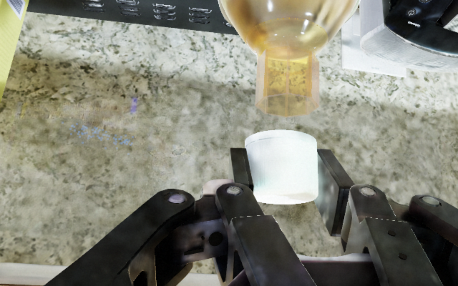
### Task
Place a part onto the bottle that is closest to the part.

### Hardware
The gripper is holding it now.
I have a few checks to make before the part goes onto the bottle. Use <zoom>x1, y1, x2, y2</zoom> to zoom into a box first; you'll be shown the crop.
<zoom>180, 50, 340, 210</zoom>
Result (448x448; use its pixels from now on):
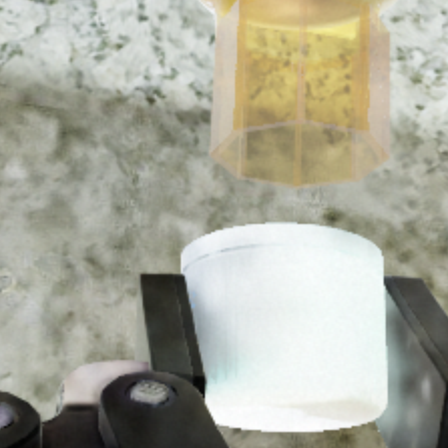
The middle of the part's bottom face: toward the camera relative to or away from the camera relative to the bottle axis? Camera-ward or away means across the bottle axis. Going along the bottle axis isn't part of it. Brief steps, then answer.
Leading end at [280, 259], bottle at [298, 157]
Gap along the axis ≈ 12.6 mm
Pushed straight on, it lands at [281, 186]
Its miss has a component of 28.9 px away from the camera
Scale that way ≈ 2.4 px/mm
Offset = 28.9 / 2.4 = 12.0 mm
So: away
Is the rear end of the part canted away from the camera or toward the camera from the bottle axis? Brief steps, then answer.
If it were straight, the part would be seen about 73° from end-on
It's seen about 69° from end-on
Its rear end leans 73 - 69 = 4° toward the camera, so its leading end points away from the camera
So: toward
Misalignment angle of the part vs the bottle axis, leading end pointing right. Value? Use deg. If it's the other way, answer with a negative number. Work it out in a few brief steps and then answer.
Leading end at [280, 259]
20 mm back along its center line: [278, 381]
If it were straight, that would be at [277, 383]
The difference has a component of 1.4 px right
At about 6.62 px/mm, that's 1.4 / 6.62 = 0.2 mm
Its rear end leans asin(0.2 / 20) = 1° that way, so its leading end points left
So: -1
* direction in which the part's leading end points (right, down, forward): [0.06, -0.93, 0.36]
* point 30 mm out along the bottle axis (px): [295, 351]
